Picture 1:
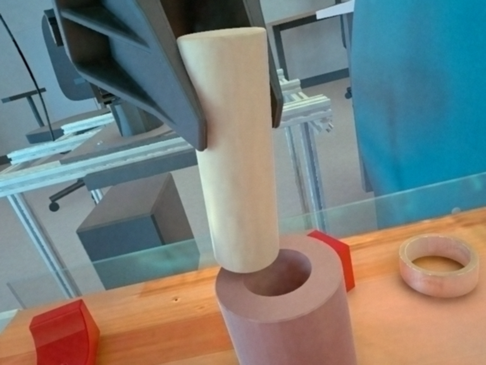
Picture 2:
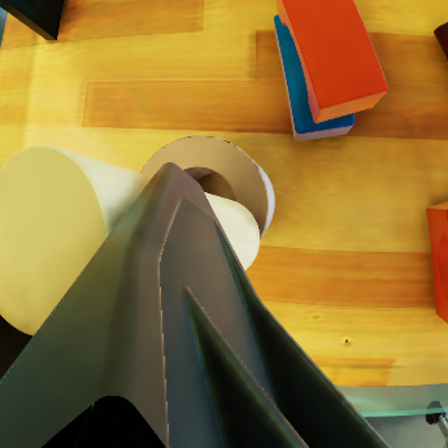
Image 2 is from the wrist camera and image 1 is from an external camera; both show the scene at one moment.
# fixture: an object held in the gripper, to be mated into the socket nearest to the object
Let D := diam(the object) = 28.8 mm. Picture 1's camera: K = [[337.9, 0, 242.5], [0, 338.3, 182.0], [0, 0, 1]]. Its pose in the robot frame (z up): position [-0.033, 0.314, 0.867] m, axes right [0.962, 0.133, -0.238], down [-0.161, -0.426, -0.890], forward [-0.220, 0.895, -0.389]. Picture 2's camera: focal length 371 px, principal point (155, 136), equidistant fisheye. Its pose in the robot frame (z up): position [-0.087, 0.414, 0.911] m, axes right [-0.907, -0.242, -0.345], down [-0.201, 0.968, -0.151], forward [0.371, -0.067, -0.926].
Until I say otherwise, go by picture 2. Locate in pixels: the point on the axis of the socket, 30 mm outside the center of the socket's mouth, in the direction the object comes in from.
(172, 208)
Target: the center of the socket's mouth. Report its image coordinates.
(196, 206)
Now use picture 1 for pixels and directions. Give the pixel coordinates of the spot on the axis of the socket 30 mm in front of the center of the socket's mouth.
(260, 208)
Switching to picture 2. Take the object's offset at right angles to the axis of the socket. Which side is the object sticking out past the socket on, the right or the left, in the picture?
right
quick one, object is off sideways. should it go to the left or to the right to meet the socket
to the left
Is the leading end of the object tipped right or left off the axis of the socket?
Right
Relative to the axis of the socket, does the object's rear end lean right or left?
Left
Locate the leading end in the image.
(220, 239)
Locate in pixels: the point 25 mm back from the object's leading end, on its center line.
(194, 240)
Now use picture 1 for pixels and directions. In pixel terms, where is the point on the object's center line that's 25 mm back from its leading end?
(241, 203)
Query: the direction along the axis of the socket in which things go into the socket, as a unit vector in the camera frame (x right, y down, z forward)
[0.24, 0.89, 0.39]
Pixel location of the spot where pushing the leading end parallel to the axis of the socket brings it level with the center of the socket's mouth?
(249, 260)
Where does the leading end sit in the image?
(246, 250)
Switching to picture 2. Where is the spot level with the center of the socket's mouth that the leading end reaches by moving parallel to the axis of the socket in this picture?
(223, 237)
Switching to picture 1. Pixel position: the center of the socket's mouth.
(276, 270)
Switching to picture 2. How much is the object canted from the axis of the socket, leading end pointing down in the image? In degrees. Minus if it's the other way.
5.6
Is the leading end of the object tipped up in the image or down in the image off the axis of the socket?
Down
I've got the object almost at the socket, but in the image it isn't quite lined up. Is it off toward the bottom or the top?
bottom
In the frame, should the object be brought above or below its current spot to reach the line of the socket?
Above
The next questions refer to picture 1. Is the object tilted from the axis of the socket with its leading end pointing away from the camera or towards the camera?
Away
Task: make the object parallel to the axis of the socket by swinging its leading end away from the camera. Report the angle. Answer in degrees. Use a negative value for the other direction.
-5.6
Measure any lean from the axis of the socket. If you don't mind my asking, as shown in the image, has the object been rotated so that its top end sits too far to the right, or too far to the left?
Its top end sits 7.6° too far to the right.
